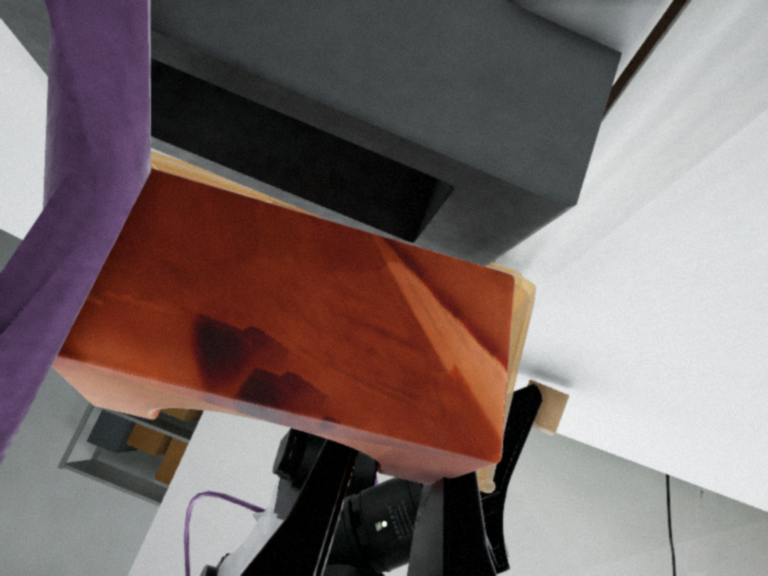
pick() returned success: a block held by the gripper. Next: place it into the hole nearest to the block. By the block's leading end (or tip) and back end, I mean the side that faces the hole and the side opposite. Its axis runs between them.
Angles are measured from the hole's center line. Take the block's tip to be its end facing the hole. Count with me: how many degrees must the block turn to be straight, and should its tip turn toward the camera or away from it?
16 degrees, toward the camera.
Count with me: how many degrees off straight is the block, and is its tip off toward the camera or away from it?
16 degrees, away from the camera.
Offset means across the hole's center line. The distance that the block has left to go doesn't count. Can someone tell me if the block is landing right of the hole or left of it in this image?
It's landing right of it.
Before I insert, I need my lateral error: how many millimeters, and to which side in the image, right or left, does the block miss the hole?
16 mm, right
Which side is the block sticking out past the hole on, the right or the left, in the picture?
right
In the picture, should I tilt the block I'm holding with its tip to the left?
No
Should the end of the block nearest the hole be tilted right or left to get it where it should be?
right
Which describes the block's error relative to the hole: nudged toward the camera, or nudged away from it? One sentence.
It's nudged away from the camera.
